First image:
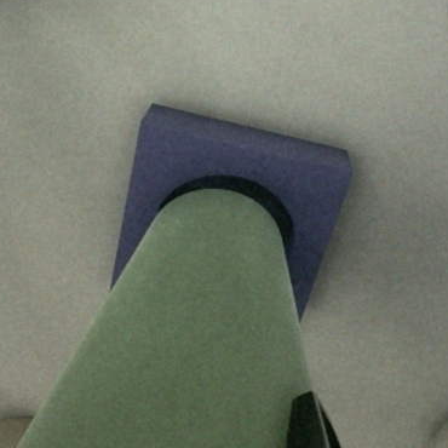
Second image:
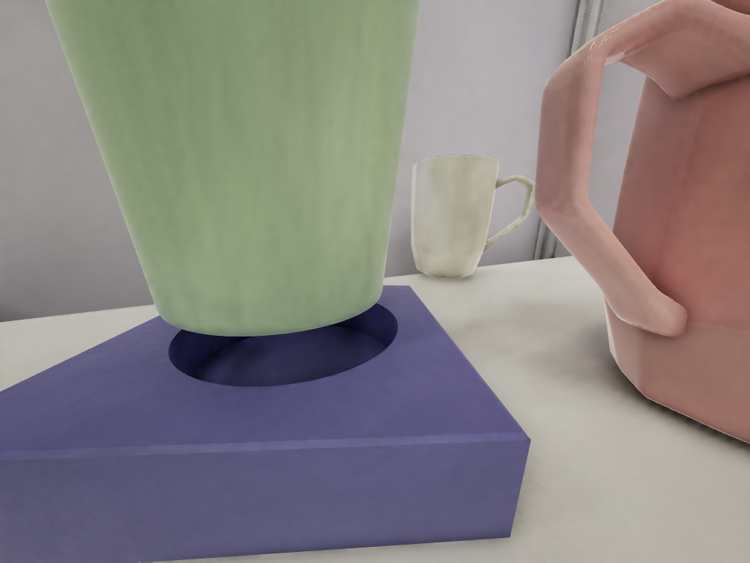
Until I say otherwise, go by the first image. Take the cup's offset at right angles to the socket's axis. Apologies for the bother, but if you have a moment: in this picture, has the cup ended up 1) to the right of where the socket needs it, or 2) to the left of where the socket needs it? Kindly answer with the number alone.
2
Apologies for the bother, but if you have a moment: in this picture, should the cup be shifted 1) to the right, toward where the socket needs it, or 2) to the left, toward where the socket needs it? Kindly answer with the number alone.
1
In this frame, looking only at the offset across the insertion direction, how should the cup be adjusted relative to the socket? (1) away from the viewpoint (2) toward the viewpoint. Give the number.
1
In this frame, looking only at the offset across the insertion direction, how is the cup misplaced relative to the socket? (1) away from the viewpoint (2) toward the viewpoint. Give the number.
2
